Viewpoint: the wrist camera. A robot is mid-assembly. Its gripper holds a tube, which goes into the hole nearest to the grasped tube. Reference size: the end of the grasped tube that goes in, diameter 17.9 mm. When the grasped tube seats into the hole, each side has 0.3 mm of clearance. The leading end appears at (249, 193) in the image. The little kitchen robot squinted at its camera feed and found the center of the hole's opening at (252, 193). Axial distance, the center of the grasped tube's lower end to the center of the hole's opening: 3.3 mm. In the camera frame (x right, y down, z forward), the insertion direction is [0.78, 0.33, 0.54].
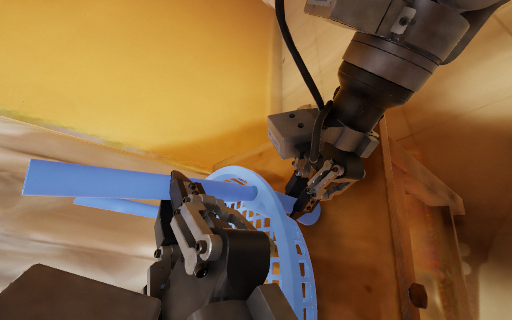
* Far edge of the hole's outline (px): (248, 191)
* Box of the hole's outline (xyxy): [247, 185, 257, 201]
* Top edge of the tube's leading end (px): (250, 185)
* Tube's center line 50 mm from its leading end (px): (214, 190)
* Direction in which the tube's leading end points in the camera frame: [0.67, 0.16, 0.72]
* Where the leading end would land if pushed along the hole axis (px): (251, 194)
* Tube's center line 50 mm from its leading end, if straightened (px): (211, 181)
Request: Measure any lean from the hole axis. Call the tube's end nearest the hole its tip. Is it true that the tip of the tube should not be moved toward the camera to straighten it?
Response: No
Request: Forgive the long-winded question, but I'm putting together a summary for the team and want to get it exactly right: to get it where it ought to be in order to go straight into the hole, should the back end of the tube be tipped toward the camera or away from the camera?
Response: Away
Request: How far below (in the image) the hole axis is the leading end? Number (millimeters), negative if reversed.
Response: 1.5
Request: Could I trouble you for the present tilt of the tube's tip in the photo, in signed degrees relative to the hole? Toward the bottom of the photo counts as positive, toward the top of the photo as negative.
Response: -9°
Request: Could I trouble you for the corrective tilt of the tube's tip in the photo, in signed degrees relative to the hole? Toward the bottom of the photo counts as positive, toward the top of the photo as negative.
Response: +9°
